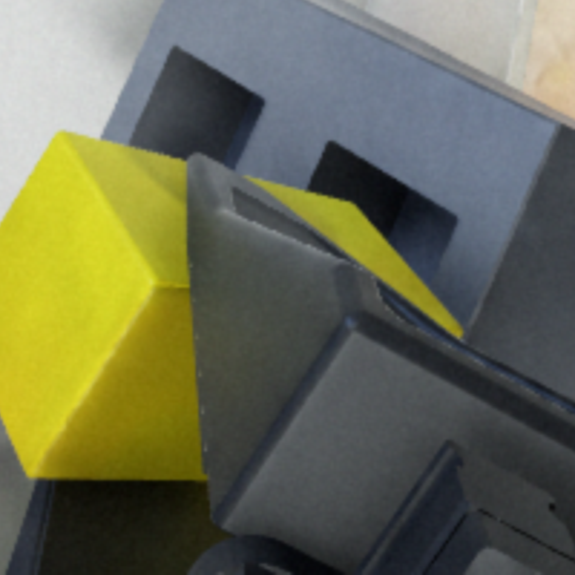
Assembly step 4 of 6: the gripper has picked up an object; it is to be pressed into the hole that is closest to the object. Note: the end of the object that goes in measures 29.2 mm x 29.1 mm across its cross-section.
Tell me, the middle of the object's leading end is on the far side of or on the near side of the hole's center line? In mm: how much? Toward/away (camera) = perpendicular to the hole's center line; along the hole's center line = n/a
Near side, 6.4 mm
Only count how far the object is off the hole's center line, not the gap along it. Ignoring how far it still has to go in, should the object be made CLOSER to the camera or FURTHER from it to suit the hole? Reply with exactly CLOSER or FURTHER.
FURTHER
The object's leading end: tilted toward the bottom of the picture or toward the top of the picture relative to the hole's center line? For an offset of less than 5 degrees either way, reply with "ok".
ok
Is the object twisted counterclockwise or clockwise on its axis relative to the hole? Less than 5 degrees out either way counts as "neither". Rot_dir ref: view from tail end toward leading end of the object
Clockwise
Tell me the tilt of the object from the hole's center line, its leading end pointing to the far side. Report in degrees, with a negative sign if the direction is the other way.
-1.2
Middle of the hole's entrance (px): (352, 261)
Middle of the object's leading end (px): (356, 336)
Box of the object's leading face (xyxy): [259, 201, 468, 485]
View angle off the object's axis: 39.4 degrees
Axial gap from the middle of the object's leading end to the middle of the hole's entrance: 4.3 mm
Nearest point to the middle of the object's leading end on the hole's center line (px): (335, 257)
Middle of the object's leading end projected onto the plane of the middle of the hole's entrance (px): (373, 339)
